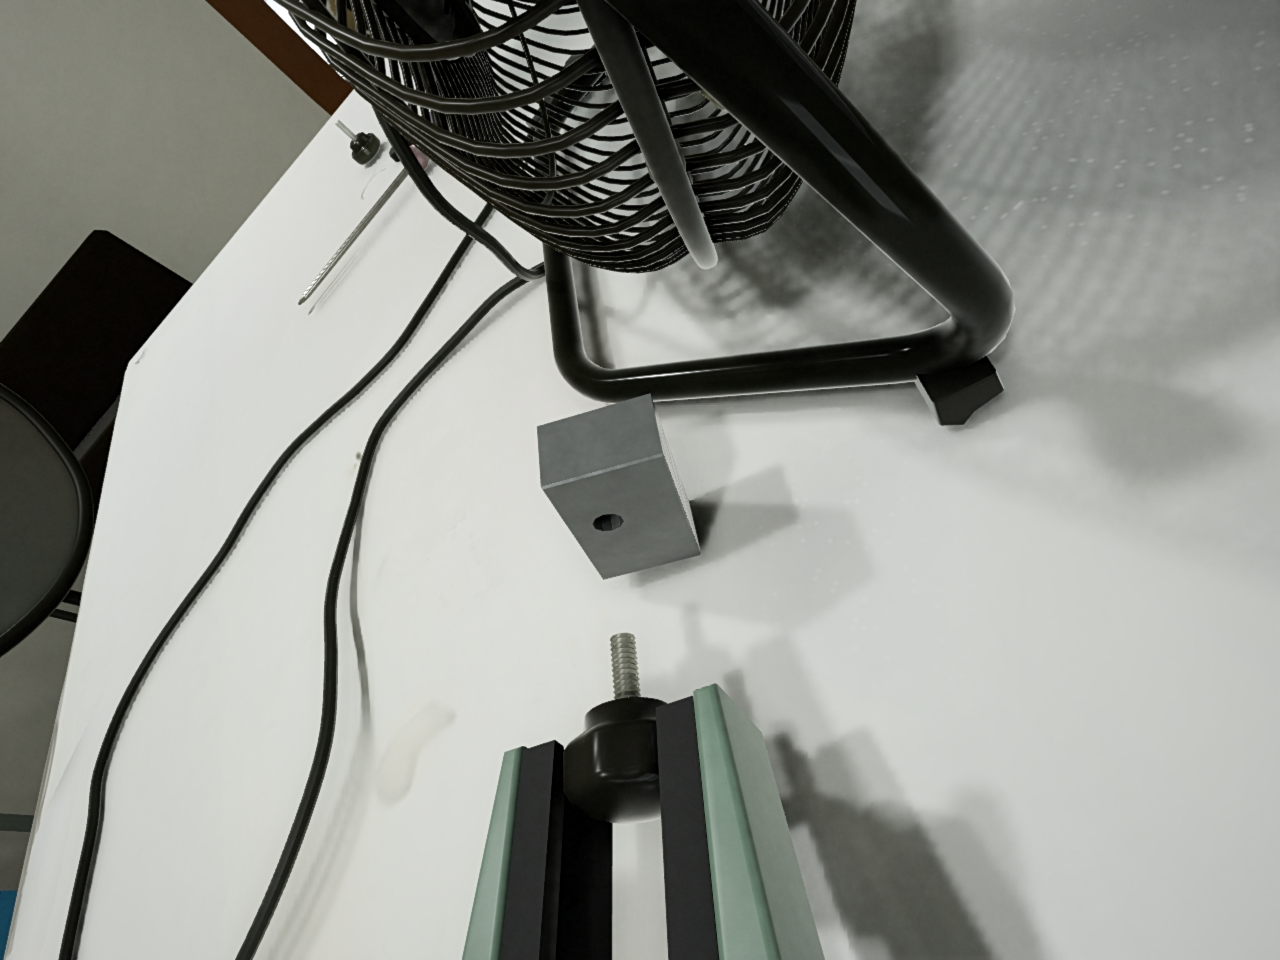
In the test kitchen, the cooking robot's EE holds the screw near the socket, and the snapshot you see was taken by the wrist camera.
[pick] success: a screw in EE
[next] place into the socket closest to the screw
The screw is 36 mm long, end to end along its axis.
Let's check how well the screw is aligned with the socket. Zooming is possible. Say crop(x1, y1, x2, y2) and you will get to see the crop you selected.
crop(410, 450, 840, 880)
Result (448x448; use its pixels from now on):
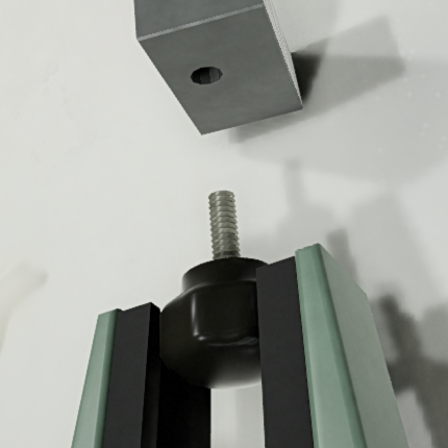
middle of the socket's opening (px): [206, 75]
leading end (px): [221, 196]
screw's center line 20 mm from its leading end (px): [229, 291]
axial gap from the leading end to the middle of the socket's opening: 31 mm
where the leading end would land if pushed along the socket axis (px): [204, 75]
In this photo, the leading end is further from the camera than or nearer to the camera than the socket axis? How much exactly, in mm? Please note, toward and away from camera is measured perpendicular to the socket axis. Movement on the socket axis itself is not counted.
0 mm
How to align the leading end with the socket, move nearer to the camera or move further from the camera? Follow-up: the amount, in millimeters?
0 mm
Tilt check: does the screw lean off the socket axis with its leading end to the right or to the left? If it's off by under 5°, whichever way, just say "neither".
neither
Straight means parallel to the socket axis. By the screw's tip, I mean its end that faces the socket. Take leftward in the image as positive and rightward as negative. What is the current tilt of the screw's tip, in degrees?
-3°
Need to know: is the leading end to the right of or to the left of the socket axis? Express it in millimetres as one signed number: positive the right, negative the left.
0
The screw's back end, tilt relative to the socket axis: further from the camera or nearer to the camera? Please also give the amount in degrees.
5° nearer
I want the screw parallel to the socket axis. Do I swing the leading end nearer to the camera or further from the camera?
nearer
